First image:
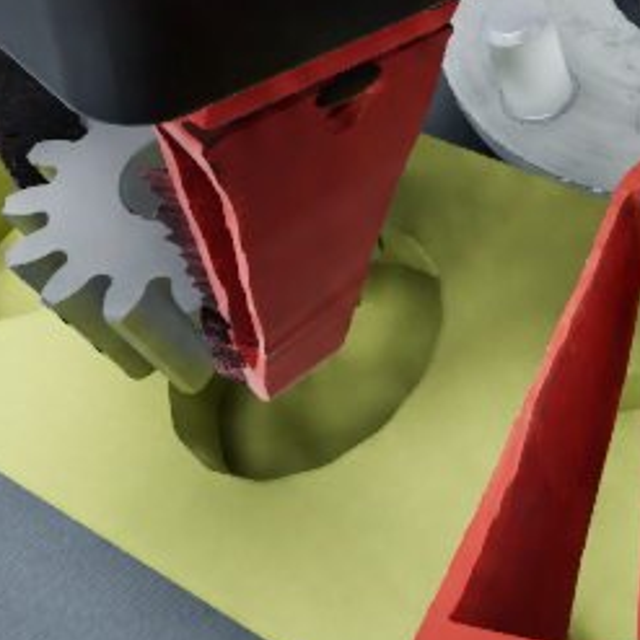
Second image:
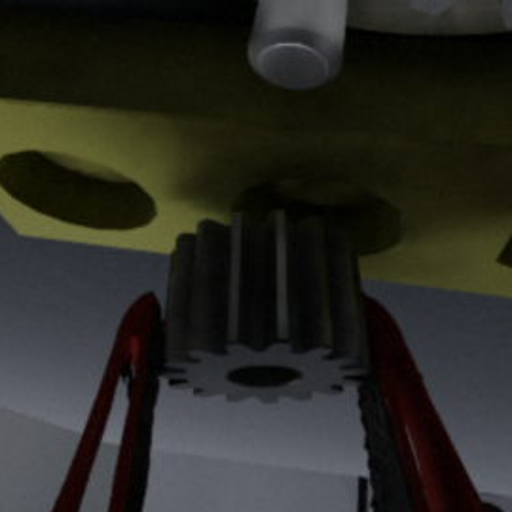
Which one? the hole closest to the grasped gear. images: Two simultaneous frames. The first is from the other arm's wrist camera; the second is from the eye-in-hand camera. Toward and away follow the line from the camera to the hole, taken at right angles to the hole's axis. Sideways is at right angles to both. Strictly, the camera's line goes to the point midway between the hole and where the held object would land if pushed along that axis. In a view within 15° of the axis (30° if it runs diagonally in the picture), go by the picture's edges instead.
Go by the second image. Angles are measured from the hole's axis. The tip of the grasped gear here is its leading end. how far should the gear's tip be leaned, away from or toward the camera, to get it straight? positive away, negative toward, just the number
-3°
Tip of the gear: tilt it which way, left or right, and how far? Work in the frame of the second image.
9° to the right
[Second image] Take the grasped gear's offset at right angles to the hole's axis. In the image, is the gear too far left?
Yes
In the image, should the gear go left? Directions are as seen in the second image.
No
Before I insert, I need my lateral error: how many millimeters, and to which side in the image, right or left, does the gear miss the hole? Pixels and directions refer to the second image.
11.7 mm, left
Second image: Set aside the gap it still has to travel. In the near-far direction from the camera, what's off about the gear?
It's too near the camera.
